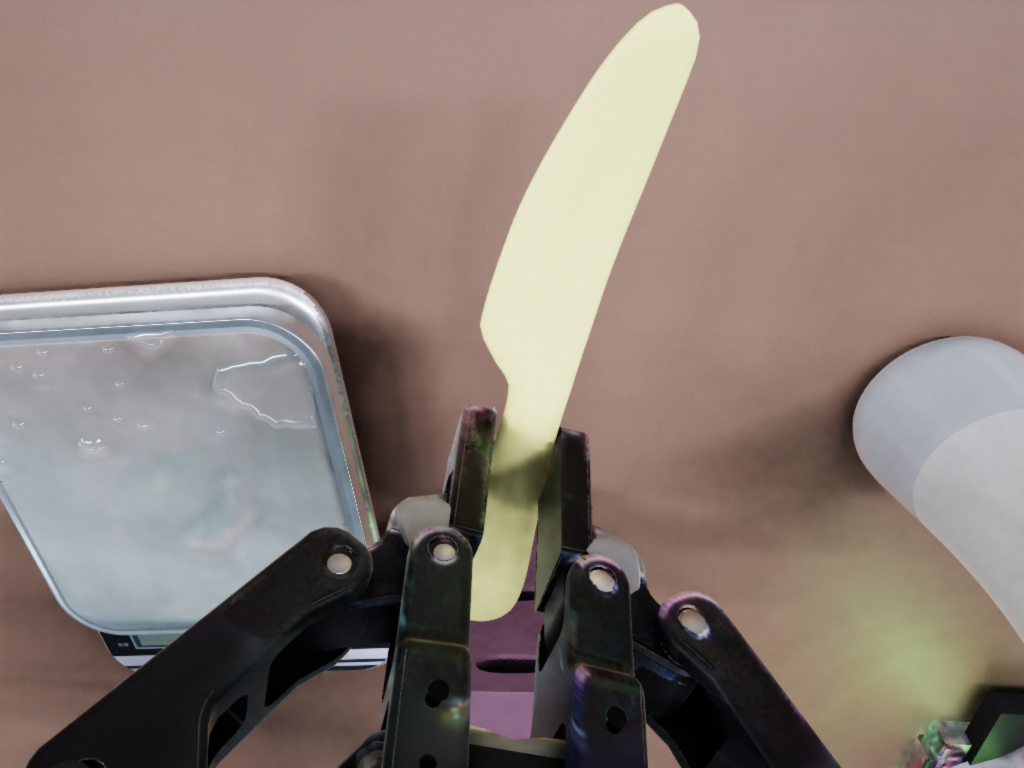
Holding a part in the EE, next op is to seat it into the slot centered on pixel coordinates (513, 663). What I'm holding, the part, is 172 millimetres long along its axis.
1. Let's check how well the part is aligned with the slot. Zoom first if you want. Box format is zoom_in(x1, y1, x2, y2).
zoom_in(260, 390, 630, 760)
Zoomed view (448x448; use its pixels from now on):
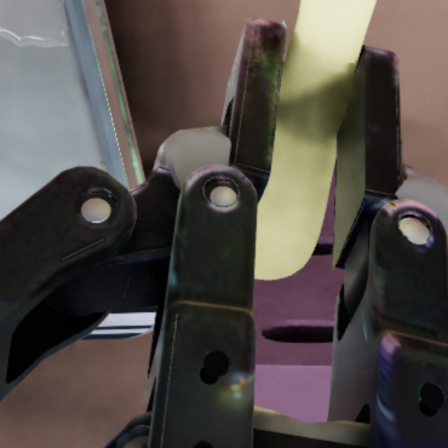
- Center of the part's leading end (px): (256, 275)
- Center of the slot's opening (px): (306, 331)
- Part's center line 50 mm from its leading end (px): (297, 147)
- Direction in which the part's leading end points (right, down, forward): [-0.21, 0.75, 0.63]
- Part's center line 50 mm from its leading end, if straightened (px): (250, 116)
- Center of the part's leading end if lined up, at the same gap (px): (306, 274)
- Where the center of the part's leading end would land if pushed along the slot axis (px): (259, 331)

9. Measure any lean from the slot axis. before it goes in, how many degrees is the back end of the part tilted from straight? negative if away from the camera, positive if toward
+10.4°

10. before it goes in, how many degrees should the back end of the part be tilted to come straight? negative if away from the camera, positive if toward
-10.4°

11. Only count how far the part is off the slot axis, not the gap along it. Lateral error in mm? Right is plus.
-12.5 mm

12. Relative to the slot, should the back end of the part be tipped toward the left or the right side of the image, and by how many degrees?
Toward the left side, 11.7 degrees

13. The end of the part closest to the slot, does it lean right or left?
It leans left.
